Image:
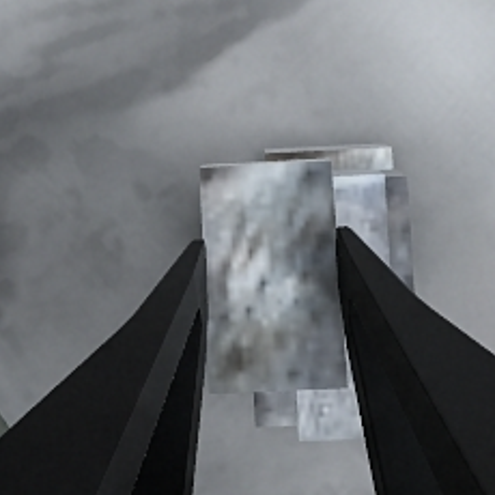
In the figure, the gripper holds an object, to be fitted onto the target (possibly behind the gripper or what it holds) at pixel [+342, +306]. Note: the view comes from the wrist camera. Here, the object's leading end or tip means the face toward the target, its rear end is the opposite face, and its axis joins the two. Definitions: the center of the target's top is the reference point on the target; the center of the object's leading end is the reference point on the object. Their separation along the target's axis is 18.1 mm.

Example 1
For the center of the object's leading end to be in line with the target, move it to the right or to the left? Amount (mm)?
right, 16.1 mm
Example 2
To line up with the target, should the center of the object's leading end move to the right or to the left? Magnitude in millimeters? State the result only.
right, 16.1 mm
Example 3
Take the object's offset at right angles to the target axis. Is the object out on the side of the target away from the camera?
No
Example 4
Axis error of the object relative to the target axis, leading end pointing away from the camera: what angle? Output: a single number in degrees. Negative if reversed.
+3
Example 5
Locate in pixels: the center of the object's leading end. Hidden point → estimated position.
[271, 268]
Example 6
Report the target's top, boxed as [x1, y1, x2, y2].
[285, 173, 400, 441]
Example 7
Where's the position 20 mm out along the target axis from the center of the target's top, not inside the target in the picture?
[356, 346]
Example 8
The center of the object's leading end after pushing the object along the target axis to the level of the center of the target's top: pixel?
[270, 242]
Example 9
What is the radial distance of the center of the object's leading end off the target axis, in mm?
27.1 mm
